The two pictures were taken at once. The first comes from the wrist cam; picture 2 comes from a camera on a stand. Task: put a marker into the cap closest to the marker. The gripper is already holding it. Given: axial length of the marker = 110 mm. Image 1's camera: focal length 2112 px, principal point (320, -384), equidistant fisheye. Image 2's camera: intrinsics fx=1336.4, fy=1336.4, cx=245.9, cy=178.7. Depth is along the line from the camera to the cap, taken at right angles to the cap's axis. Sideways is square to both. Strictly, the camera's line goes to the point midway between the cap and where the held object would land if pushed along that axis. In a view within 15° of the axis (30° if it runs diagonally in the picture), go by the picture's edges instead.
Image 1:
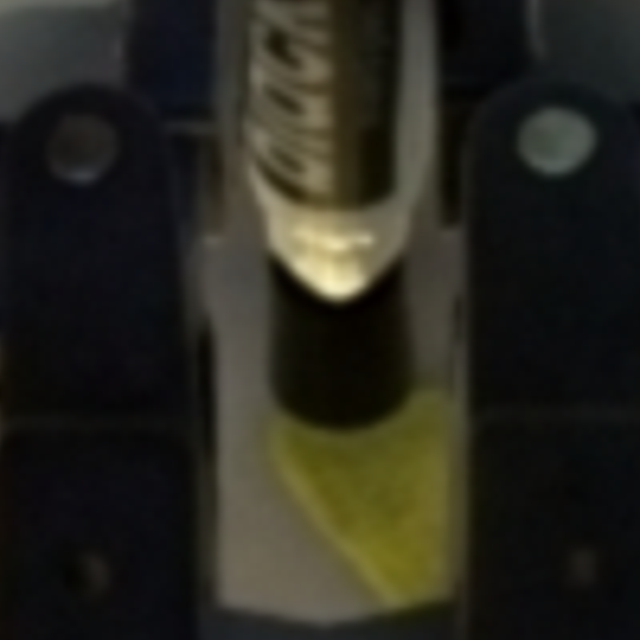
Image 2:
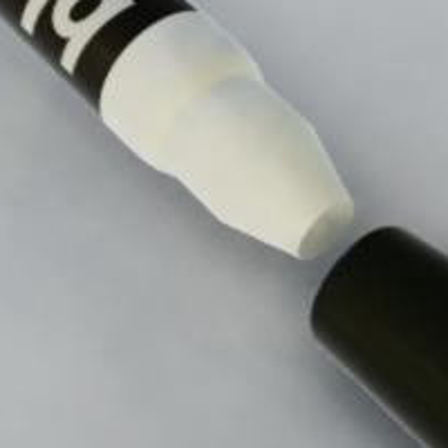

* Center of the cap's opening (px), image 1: (336, 261)
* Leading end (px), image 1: (338, 262)
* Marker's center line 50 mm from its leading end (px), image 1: (336, 13)
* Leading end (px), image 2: (326, 230)
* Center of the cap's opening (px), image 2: (362, 287)
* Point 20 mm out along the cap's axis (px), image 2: (238, 190)
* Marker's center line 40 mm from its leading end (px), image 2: (101, 17)
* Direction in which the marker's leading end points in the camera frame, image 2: [0.64, 0.62, -0.45]
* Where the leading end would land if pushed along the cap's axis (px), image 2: (364, 259)
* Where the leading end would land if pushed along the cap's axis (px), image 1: (339, 291)
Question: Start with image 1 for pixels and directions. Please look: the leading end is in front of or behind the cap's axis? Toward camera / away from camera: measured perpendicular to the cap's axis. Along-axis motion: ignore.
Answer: In front
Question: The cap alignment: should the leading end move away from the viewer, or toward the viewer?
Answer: Away
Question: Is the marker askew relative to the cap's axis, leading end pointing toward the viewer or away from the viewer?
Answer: Away
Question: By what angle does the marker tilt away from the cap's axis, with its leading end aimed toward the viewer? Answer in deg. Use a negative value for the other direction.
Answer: -9.2
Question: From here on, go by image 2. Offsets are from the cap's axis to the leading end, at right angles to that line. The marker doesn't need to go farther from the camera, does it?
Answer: Yes, it does.
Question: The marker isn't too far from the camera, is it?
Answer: No, it isn't.
